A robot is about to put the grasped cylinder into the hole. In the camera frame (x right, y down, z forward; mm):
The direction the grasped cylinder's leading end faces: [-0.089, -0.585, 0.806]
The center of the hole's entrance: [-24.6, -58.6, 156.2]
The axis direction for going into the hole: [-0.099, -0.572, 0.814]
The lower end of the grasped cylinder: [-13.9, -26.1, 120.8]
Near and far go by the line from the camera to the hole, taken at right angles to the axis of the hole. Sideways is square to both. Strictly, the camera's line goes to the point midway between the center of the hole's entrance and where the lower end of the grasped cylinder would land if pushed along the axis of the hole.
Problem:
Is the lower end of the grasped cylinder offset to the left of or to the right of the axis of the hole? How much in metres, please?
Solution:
0.007 m right
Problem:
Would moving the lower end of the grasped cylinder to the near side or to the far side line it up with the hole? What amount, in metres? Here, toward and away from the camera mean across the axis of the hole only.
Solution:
0.005 m to the near side
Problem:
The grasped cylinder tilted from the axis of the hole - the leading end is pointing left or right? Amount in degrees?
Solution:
0°
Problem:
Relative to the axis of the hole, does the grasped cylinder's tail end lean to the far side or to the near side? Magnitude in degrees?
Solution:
1° to the far side
